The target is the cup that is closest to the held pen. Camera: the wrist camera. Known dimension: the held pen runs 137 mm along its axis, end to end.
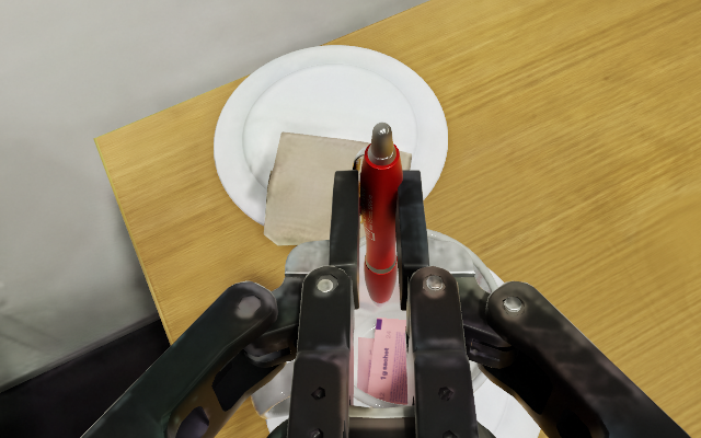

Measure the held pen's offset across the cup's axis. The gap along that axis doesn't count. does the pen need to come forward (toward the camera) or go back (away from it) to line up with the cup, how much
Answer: forward, 2.4 mm
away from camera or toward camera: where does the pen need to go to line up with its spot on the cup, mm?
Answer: toward camera, 2.4 mm
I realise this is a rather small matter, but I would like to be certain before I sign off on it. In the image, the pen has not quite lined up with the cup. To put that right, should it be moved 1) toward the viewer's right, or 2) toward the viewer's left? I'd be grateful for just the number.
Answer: 1
